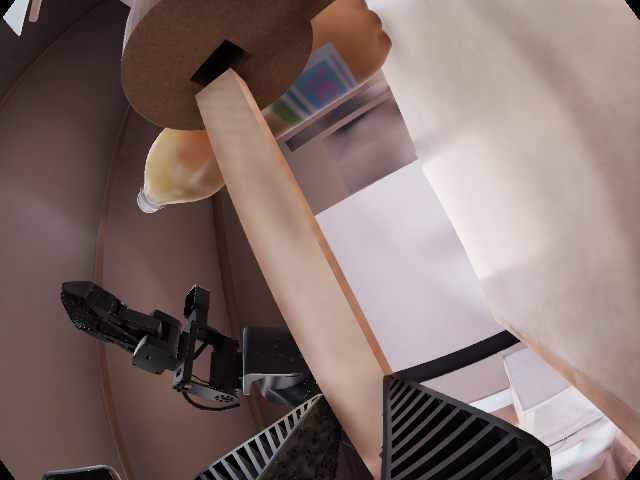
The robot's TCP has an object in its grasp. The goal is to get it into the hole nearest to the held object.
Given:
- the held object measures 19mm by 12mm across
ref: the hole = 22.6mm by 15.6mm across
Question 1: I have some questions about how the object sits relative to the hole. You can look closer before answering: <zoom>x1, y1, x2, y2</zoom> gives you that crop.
<zoom>130, 0, 400, 270</zoom>
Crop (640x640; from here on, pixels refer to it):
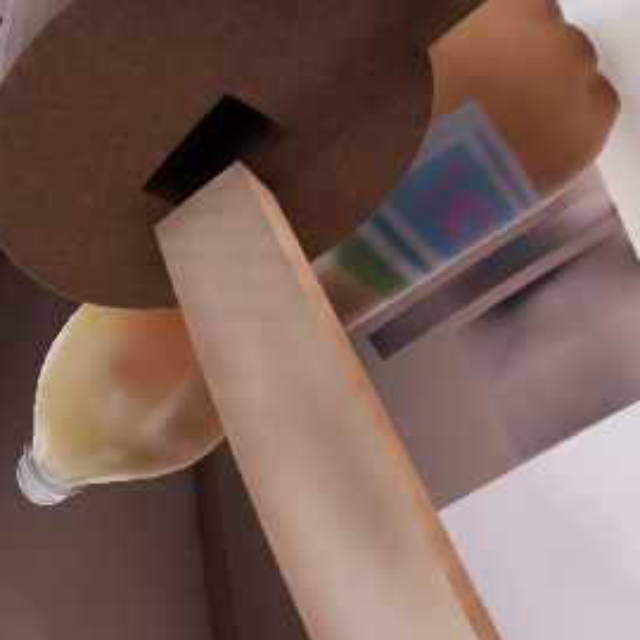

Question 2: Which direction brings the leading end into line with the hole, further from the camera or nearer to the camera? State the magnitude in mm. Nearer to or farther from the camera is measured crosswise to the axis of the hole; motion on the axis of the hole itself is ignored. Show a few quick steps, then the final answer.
Leading end at (214, 209), hole at (215, 159)
Gap along the axis ≈ 1.9 mm
Pushed straight in, it lands at (212, 203)
Its miss has a component of 40.4 px further from the camera
Scale that way ≈ 4.03 px/mm
Offset = 40.4 / 4.03 = 10.0 mm
=> nearer, 10.0 mm

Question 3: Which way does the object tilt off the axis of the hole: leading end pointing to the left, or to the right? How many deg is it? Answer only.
left, 3 degrees

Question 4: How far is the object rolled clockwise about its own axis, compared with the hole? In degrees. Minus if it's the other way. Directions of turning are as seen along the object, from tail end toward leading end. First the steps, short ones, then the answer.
Across its leading end, its midline runs from (174, 241) to (256, 178)
Matched to the hole, that would run from (183, 246) to (248, 172)
So it's rolled about 14° clockwise
=> 14

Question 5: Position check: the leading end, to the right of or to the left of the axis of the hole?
left

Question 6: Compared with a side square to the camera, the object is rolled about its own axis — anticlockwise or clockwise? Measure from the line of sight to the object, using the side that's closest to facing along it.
anticlockwise

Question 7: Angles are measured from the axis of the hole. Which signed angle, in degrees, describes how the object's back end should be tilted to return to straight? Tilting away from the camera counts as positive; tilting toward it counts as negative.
+2°

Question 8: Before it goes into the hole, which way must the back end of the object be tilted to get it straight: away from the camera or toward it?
The back end must be tilted 2° away from the camera.
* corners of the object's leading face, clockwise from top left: (154, 227), (239, 159), (273, 195), (193, 256)
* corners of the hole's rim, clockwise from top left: (227, 92), (292, 132), (207, 217), (139, 190)
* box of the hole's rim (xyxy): [139, 92, 292, 217]
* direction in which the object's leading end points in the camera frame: [-0.44, -0.88, 0.18]
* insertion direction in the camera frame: [-0.40, -0.90, 0.15]
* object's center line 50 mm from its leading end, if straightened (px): (295, 438)
